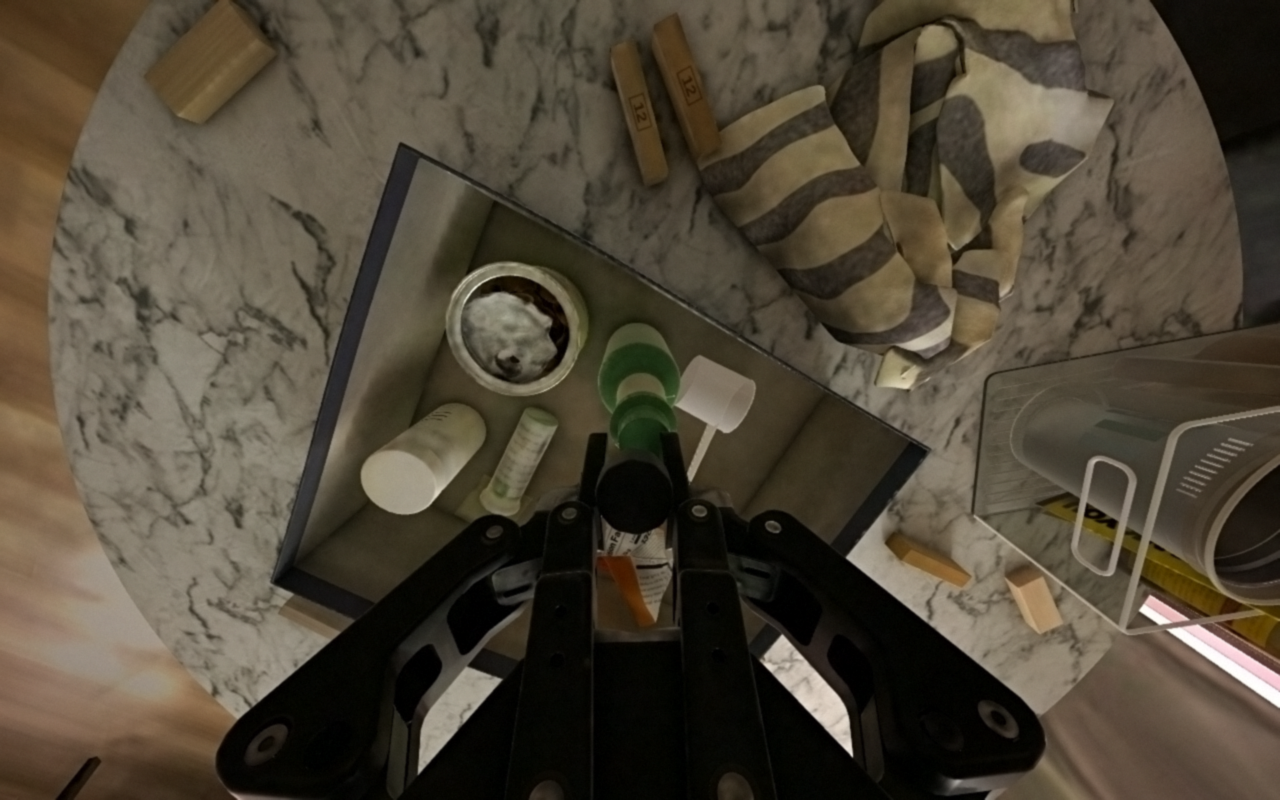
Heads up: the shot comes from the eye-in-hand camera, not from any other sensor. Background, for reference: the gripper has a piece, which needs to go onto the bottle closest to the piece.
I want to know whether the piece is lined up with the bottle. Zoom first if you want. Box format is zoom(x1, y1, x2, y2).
zoom(560, 390, 700, 530)
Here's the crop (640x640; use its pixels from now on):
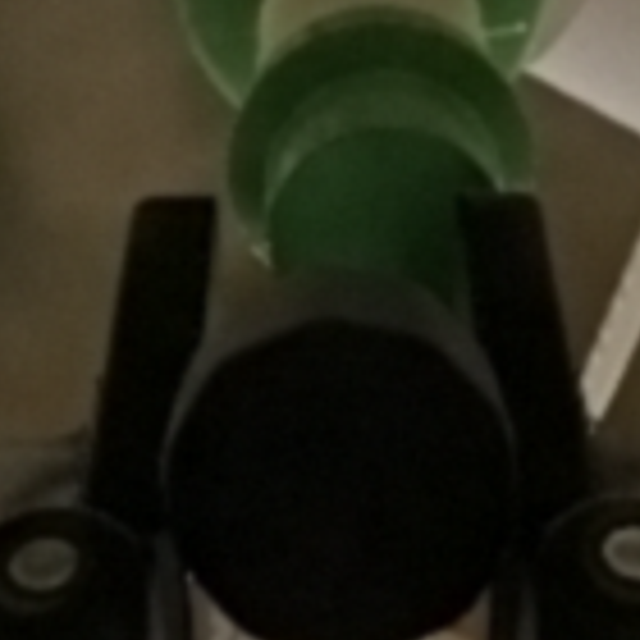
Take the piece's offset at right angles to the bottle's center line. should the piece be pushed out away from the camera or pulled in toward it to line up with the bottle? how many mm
pulled in toward the camera, 2.8 mm
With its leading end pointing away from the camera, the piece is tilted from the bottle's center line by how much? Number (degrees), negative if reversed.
10.5
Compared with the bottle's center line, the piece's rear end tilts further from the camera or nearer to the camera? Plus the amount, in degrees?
10.5 degrees nearer
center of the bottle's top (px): [388, 241]
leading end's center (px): [339, 418]
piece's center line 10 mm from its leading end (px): [338, 471]
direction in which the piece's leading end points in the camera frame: [-0.01, -0.13, 0.99]
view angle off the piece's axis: 19.4 degrees
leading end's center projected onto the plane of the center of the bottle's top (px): [336, 274]
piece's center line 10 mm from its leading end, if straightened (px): [340, 496]
